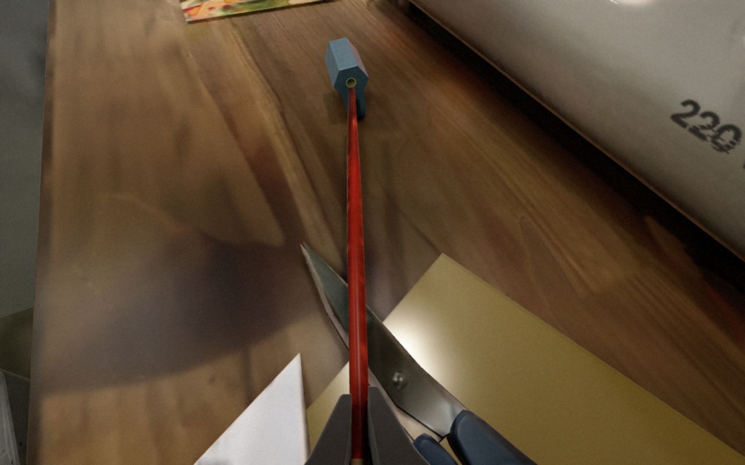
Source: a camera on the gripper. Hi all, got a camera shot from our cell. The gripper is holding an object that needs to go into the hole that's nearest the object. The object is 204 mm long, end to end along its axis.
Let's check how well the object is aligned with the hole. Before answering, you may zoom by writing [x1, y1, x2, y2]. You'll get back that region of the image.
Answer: [300, 40, 400, 140]
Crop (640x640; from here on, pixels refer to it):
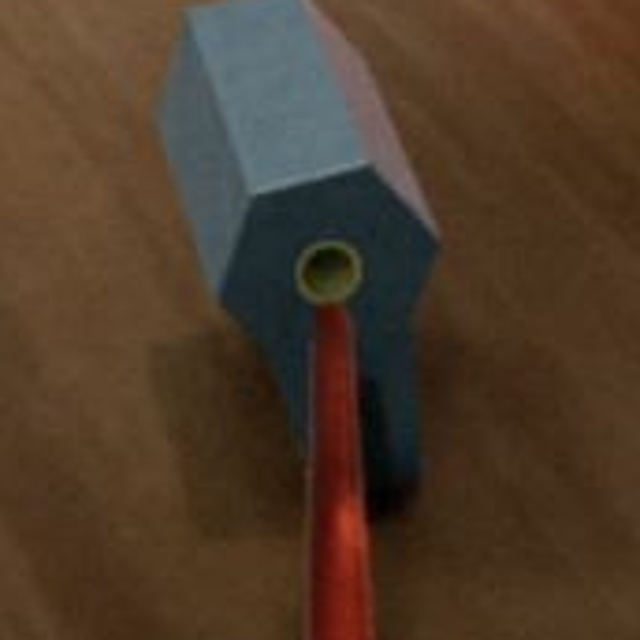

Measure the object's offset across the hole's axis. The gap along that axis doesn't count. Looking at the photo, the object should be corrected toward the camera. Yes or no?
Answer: No

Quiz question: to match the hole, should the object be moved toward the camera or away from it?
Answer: Away from it

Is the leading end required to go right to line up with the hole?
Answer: yes

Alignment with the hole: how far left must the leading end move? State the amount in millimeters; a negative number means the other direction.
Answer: -1
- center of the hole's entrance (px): [328, 273]
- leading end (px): [331, 314]
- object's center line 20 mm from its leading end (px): [332, 454]
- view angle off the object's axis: 33°
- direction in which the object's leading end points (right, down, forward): [-0.04, -0.82, 0.58]
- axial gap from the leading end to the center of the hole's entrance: 10 mm
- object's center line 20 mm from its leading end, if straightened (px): [381, 450]
